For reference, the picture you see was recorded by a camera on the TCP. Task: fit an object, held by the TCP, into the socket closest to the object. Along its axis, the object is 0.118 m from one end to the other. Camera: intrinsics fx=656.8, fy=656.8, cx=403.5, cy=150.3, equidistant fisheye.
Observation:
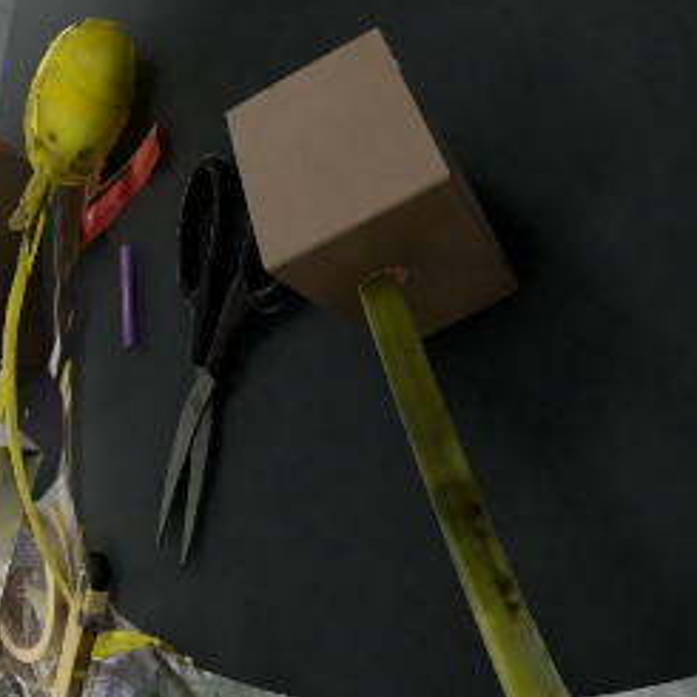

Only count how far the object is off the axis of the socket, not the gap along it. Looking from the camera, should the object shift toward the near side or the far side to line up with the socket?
Far side
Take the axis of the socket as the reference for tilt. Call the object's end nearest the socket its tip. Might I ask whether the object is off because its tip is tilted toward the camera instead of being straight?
No
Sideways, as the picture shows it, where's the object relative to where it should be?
Too far left
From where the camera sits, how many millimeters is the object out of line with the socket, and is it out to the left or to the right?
1 mm, to the left
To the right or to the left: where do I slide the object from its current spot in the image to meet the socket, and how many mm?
To the right, 1 mm
